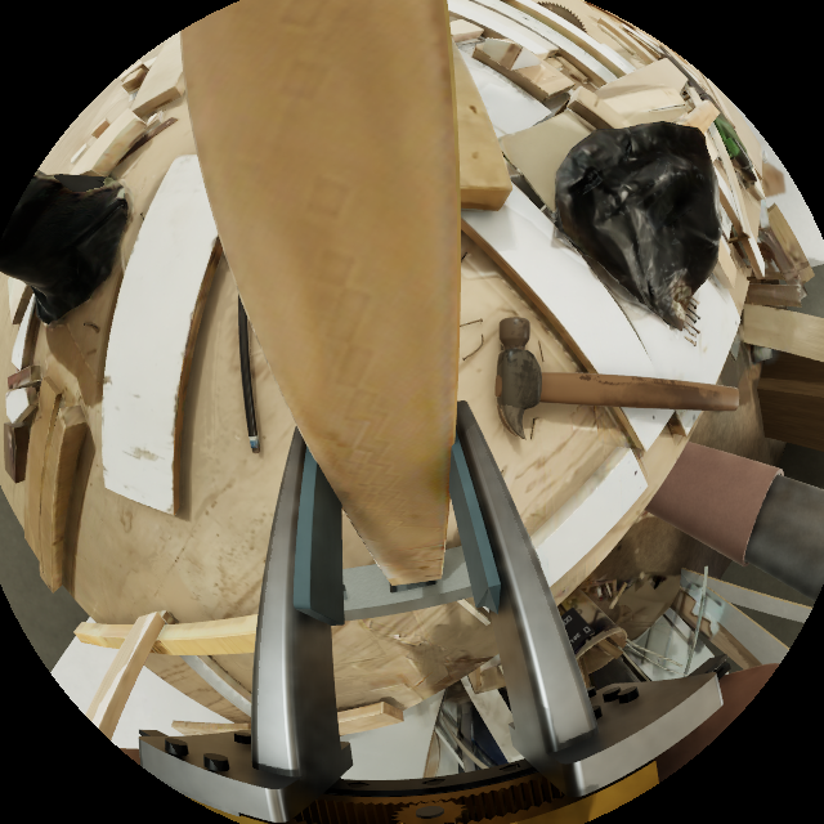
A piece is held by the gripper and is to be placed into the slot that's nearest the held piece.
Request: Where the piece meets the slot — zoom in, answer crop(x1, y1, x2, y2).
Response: crop(320, 470, 480, 630)
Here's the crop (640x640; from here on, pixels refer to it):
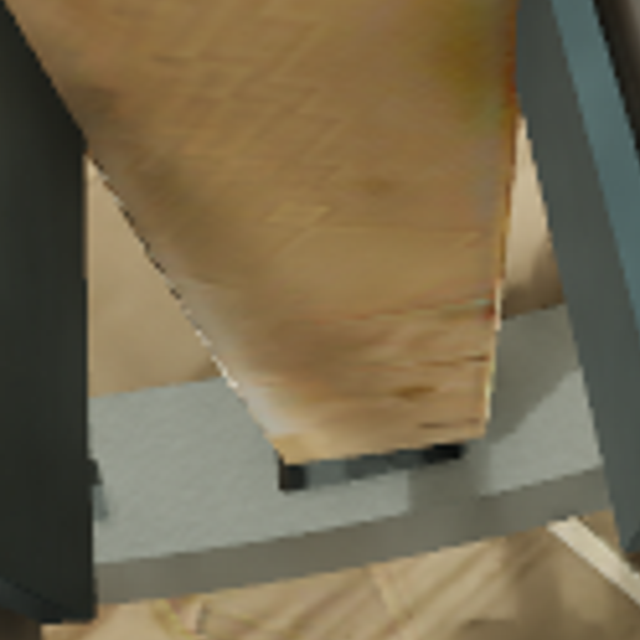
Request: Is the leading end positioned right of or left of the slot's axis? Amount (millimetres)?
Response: Right, 3 mm
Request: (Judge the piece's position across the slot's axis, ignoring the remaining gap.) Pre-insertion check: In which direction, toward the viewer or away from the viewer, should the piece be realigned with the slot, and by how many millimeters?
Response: Away from the viewer, 2 mm
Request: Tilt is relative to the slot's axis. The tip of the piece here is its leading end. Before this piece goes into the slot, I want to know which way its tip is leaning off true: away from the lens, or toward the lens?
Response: Away from the lens
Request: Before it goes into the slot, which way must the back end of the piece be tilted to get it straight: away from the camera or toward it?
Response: The back end must be tilted 5° away from the camera.
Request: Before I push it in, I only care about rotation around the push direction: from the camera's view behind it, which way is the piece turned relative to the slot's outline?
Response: Clockwise
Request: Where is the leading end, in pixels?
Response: (380, 419)
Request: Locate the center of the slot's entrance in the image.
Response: (367, 444)
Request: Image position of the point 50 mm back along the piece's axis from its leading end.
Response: (358, 338)
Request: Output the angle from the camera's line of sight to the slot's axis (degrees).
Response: 16°
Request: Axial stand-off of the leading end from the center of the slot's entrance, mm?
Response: Can't tell exactly from this far: probably 15 to 38 mm. A closer look would help.
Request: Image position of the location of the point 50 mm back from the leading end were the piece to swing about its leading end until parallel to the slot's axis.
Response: (352, 308)
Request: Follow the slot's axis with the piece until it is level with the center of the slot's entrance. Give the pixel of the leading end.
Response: (388, 449)
